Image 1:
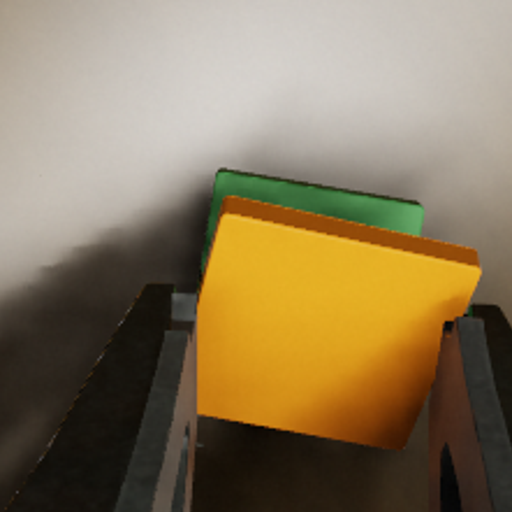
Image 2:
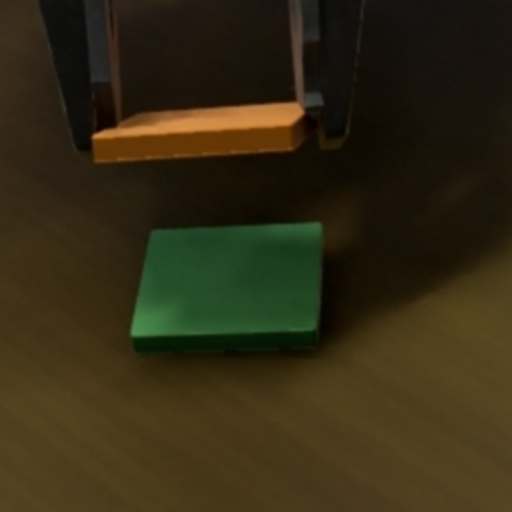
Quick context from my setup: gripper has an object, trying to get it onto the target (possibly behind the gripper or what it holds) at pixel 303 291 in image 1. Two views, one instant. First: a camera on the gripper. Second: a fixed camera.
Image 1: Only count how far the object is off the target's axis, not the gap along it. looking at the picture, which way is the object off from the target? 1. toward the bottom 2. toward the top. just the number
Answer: 2
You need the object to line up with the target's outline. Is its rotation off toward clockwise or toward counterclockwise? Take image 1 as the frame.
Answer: It's off toward clockwise.
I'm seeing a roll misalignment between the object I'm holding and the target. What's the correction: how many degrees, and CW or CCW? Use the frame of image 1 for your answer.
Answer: 4° CCW
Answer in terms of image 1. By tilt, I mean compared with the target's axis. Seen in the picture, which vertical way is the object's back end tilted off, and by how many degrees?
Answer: Down, 24°
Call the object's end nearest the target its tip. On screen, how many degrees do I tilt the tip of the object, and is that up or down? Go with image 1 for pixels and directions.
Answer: 24°, down
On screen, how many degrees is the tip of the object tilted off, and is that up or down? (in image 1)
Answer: 24°, up
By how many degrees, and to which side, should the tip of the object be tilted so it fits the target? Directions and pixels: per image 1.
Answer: 3° to the left
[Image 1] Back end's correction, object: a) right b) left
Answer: a
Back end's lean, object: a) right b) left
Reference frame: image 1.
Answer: b
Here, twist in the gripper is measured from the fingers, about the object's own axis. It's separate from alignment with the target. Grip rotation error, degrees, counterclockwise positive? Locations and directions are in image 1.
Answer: -12°
